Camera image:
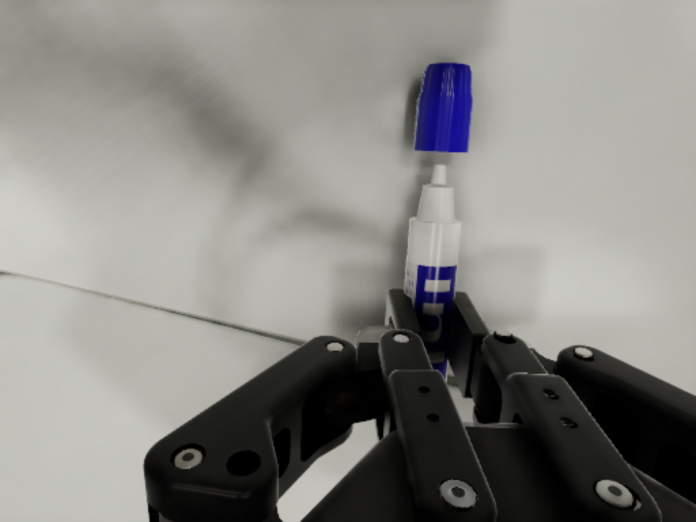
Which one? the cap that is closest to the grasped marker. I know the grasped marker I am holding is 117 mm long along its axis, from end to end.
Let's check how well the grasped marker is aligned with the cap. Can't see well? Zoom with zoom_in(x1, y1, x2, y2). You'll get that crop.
zoom_in(350, 110, 530, 290)
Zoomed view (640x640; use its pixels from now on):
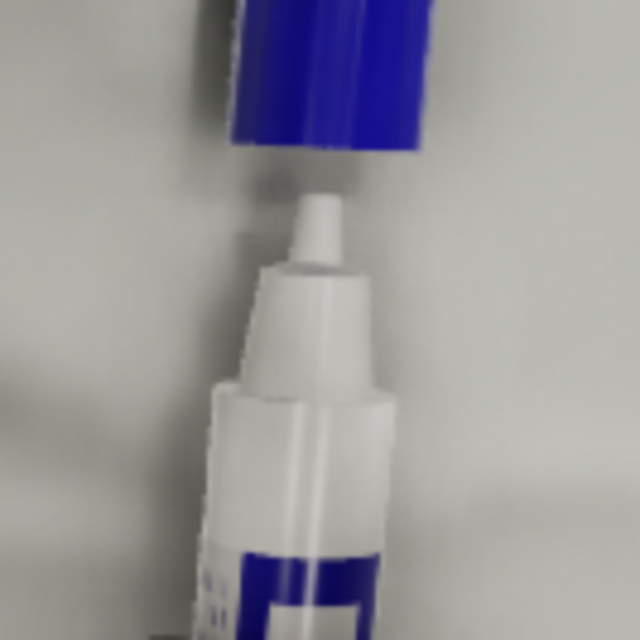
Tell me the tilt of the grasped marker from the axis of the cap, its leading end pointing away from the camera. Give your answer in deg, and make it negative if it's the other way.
+0.8
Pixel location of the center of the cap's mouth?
(322, 147)
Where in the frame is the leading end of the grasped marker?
(321, 195)
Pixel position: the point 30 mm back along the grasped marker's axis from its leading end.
(293, 509)
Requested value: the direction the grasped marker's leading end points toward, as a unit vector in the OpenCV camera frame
[0.04, -0.97, -0.22]
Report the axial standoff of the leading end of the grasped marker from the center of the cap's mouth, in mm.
4 mm
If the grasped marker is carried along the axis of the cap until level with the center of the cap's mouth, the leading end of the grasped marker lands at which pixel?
(325, 147)
